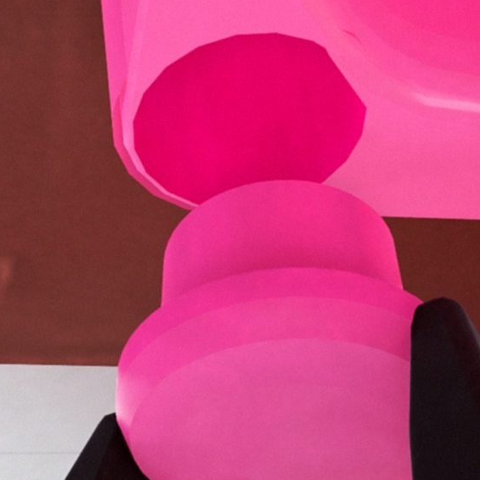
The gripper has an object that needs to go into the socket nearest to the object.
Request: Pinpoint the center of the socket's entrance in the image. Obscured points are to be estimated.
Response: [250, 128]
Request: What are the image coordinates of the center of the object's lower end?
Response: [279, 265]
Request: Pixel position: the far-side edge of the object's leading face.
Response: [292, 337]
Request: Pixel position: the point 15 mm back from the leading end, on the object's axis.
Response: [287, 392]
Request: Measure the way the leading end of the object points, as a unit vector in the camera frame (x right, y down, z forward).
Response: [-0.01, -0.76, 0.65]
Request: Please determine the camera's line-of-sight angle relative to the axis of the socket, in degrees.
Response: 44
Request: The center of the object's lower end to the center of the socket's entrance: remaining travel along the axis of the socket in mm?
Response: 15.8 mm
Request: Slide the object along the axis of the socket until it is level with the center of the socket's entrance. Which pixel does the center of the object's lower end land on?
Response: [255, 149]
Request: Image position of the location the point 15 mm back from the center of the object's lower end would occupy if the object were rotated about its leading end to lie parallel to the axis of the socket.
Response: [305, 396]
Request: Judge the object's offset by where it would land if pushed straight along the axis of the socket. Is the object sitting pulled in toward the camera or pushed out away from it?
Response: Pushed out away from the camera, 3.2 mm.
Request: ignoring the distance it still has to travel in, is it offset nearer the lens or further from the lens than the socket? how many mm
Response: further from the lens, 3.2 mm
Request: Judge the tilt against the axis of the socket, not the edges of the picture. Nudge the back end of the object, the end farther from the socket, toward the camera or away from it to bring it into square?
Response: Away from it
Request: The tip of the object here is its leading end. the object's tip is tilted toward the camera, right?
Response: no
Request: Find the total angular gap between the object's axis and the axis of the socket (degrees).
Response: 7
